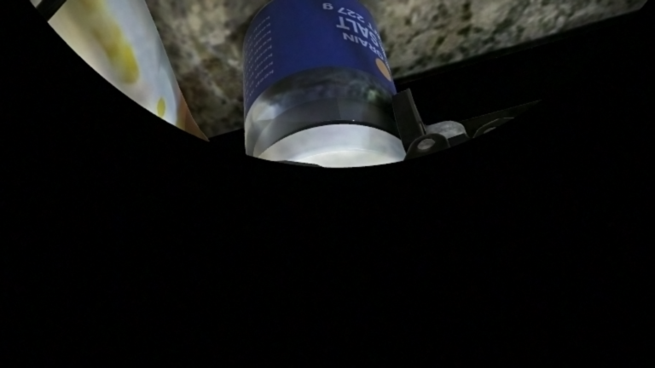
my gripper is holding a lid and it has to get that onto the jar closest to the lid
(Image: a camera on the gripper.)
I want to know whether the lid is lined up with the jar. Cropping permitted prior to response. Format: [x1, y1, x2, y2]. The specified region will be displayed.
[150, 10, 480, 340]
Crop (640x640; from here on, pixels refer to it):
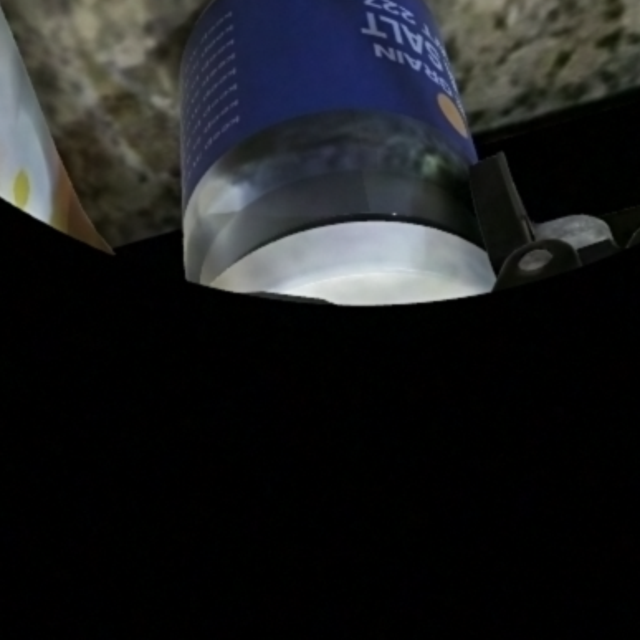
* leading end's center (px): (356, 351)
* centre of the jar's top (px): (353, 324)
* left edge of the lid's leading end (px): (186, 379)
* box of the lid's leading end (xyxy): [181, 219, 525, 452]
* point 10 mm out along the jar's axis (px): (360, 364)
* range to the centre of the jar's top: 18.6 cm
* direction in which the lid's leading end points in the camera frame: [-0.11, -0.73, 0.67]
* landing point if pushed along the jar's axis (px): (351, 326)
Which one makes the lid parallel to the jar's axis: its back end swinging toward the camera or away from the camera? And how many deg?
away, 3.4 degrees
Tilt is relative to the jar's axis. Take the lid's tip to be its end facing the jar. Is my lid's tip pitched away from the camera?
Yes.
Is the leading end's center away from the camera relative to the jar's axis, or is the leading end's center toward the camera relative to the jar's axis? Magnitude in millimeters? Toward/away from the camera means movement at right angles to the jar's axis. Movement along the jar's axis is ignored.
away, 0.6 mm
